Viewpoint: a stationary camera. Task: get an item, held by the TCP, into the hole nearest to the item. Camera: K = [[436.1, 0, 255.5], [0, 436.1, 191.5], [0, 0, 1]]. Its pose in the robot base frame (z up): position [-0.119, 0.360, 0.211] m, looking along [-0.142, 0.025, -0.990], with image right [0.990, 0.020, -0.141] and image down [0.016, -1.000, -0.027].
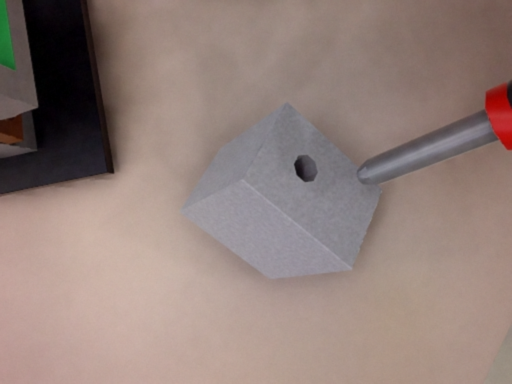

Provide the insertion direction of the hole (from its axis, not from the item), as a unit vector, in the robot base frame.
[-0.62, -0.22, -0.75]
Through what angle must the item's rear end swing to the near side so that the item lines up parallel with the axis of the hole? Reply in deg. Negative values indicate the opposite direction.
10.8
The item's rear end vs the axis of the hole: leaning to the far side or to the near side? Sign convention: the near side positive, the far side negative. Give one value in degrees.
-10.8
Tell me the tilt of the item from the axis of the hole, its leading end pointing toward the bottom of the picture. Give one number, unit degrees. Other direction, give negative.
1.3
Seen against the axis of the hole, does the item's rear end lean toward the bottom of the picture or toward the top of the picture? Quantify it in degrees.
up, 1.3°
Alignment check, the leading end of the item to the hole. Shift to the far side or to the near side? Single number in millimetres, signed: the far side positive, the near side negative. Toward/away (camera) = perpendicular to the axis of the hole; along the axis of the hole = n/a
-3.5
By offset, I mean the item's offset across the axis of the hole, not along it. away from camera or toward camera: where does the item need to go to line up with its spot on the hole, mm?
toward camera, 3.5 mm
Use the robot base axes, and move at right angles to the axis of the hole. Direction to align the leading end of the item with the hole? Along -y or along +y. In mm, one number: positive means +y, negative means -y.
7.3
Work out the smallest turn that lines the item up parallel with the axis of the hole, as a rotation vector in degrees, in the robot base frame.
[5, -10, -1]
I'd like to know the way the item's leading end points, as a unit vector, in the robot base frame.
[-0.73, -0.29, -0.62]
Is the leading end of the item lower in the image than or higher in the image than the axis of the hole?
lower
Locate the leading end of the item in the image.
(361, 176)
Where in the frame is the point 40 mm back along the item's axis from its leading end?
(495, 123)
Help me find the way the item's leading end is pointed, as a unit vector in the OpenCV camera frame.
[-0.64, 0.30, 0.71]
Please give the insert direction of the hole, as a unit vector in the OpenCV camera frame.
[-0.51, 0.23, 0.83]
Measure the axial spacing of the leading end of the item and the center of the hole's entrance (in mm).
18.1 mm
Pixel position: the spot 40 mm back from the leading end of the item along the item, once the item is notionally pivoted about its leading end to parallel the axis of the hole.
(485, 132)
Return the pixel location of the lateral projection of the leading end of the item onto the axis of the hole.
(342, 152)
